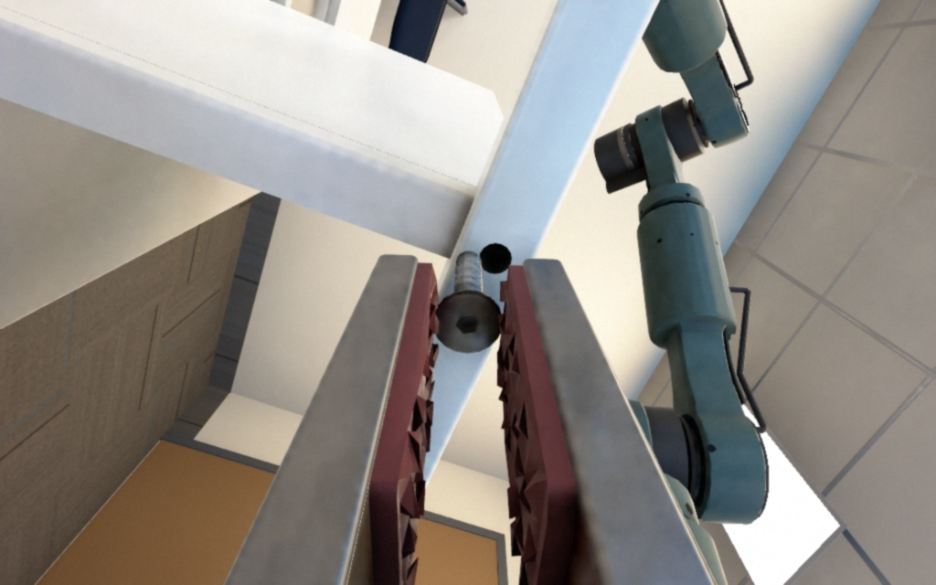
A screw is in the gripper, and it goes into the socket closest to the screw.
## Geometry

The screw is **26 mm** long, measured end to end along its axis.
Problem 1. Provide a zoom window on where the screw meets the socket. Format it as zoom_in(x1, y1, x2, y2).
zoom_in(370, 210, 530, 370)
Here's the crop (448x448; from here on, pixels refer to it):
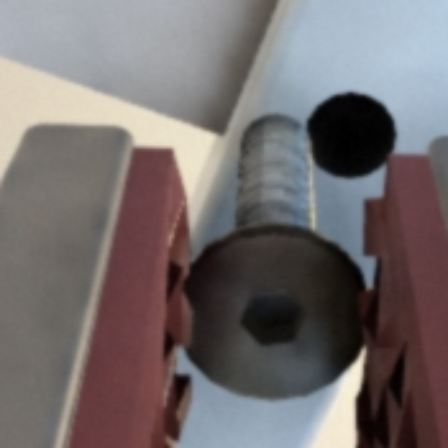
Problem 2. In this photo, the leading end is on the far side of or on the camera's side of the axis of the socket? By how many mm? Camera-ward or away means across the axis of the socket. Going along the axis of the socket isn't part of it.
0 mm
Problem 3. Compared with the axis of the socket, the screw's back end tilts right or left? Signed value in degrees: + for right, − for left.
1.0
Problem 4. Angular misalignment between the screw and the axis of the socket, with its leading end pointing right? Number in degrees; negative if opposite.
-1.0
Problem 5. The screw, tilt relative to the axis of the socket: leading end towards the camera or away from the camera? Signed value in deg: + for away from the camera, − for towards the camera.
0.4
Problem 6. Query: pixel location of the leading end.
[275, 143]
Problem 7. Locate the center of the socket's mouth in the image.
[350, 136]
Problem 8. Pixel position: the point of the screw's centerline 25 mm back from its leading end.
[273, 311]
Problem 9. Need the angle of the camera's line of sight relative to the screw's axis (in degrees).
20.6°
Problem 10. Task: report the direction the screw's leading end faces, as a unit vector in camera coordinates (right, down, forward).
[0.01, -0.41, 0.91]
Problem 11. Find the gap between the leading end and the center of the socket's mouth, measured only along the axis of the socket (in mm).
2 mm
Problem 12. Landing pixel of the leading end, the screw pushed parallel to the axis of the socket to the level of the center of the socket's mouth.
[276, 133]
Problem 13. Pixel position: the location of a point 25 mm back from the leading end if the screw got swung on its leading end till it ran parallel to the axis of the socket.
[264, 313]
